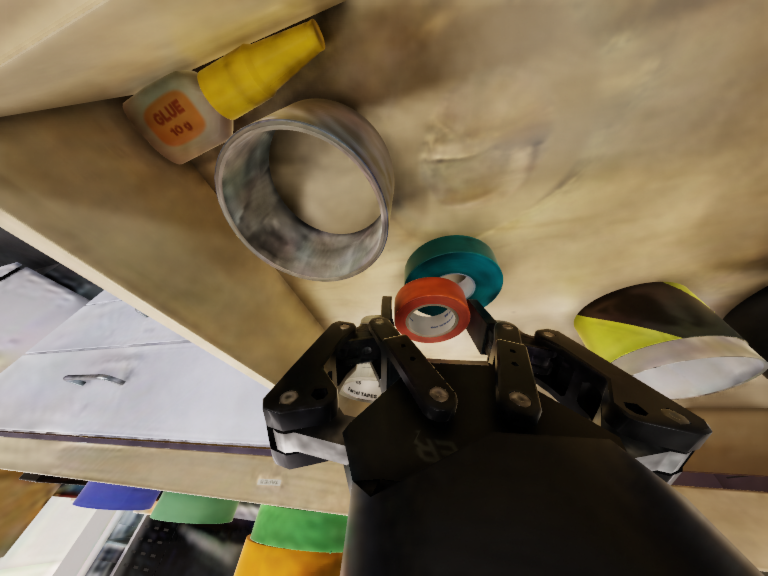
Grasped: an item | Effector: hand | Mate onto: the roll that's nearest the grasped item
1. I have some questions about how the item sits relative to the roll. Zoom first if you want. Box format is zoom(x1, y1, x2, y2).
zoom(290, 140, 560, 410)
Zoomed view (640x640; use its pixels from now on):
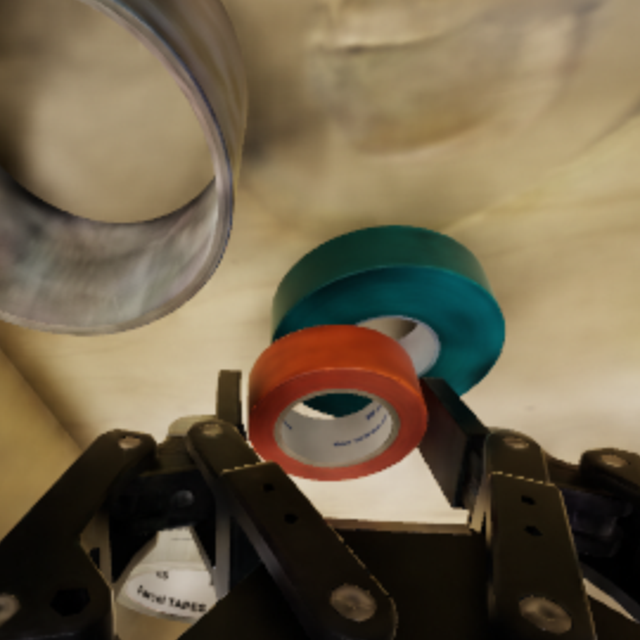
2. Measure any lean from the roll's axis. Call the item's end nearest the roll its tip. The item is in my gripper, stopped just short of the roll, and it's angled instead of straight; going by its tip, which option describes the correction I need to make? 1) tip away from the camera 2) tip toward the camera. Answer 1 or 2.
2
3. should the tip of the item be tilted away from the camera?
no
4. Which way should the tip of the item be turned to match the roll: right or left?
Right
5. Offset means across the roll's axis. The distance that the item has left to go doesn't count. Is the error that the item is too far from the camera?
Yes
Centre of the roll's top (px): [383, 355]
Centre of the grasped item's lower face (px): [329, 385]
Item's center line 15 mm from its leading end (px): [334, 421]
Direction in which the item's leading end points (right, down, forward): [0.05, -0.67, 0.74]
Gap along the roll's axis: 8 mm
